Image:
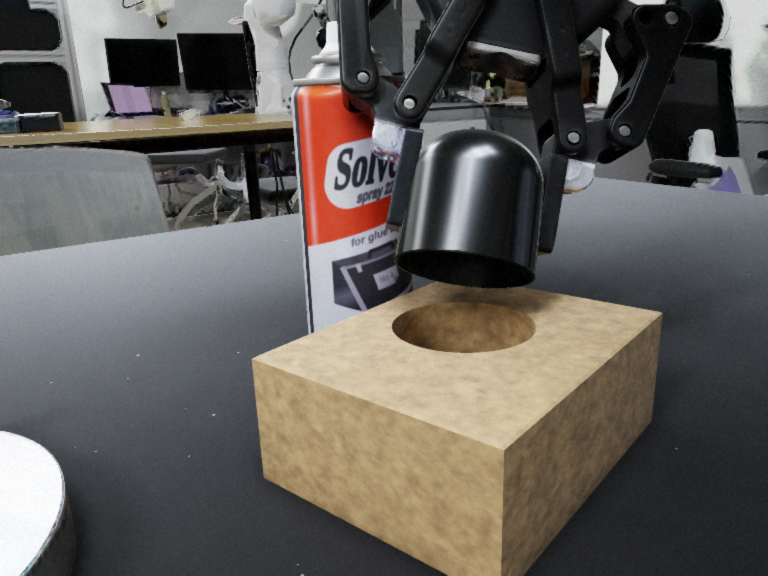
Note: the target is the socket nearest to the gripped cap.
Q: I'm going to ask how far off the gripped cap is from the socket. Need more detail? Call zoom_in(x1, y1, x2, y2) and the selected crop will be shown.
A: zoom_in(310, 40, 690, 420)
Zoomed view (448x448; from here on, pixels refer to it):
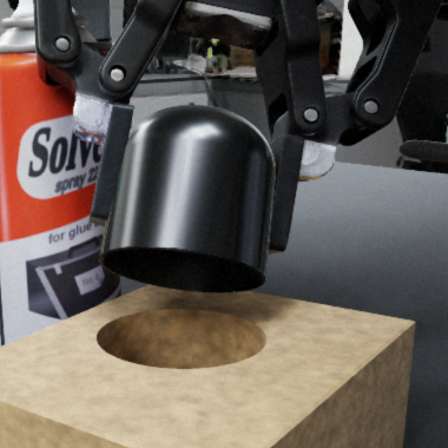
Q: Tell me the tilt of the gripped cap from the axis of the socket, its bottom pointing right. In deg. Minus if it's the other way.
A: -7
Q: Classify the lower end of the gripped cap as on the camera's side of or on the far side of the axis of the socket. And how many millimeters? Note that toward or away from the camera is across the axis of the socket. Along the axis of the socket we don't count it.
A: 0 mm
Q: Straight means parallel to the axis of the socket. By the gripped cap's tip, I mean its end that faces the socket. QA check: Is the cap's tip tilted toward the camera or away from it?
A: The tip is tilted 29° toward the camera.
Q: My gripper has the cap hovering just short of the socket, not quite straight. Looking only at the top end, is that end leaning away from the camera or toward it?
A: Away from the camera.
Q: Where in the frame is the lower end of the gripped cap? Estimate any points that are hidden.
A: x=180, y=272
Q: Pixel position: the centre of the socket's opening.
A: x=180, y=335
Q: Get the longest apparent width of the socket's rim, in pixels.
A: 169 px
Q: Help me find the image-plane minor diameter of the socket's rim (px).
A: 60 px
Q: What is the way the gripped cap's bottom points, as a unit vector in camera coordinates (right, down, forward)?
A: [-0.16, 0.97, -0.19]
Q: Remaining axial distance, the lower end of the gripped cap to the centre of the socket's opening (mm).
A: 22 mm
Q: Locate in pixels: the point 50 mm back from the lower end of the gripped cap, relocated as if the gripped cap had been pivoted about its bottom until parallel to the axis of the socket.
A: x=181, y=111
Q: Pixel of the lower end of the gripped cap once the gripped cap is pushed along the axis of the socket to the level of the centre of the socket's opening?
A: x=180, y=336
